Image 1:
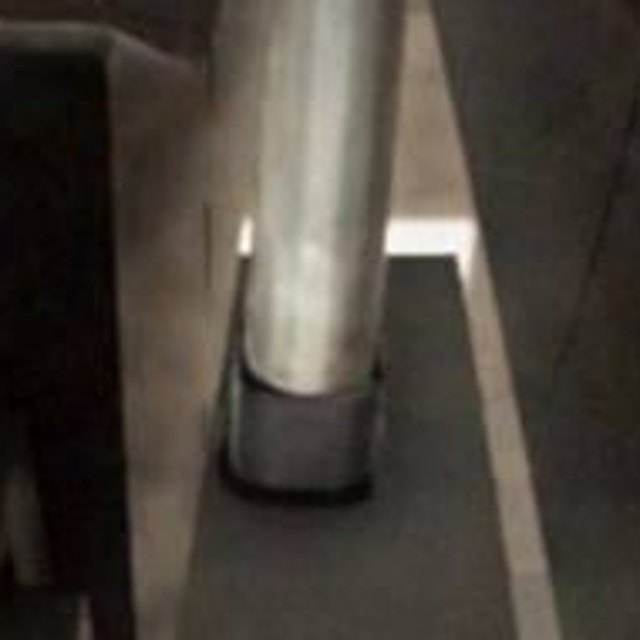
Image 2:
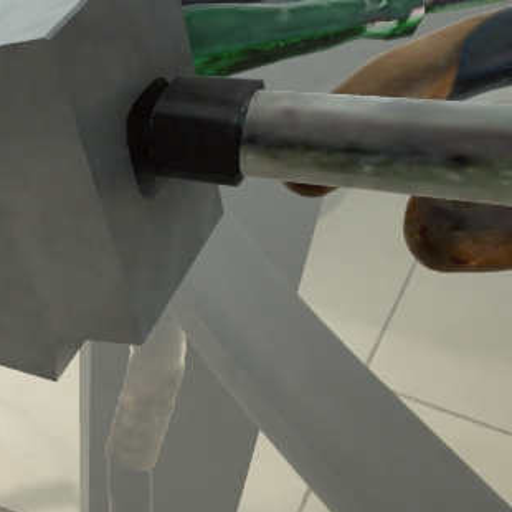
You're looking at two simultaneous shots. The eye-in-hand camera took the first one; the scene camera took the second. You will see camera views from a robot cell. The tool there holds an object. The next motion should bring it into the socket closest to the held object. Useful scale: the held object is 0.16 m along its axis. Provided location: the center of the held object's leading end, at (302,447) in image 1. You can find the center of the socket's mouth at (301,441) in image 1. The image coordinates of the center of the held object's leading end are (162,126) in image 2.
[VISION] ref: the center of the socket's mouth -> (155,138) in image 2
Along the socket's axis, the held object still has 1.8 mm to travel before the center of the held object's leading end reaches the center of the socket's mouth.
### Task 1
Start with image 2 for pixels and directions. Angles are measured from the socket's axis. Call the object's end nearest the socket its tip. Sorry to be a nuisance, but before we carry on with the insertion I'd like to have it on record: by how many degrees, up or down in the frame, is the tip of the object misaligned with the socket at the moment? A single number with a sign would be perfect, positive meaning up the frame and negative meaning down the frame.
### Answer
+9°
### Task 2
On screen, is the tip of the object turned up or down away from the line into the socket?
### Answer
up
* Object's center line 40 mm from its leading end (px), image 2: (439,149)
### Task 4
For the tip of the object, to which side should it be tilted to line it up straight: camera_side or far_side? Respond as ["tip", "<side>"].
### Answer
["tip", "far_side"]
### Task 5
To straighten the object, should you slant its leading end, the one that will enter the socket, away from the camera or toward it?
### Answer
away
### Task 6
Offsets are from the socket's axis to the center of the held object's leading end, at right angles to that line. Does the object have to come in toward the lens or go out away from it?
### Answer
out
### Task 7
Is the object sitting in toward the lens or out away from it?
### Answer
in
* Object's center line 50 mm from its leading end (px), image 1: (331,41)
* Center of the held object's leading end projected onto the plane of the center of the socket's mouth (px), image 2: (152,127)
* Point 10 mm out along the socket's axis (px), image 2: (213,134)
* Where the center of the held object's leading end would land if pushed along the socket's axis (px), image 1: (300,456)
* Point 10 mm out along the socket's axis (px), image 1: (310,389)
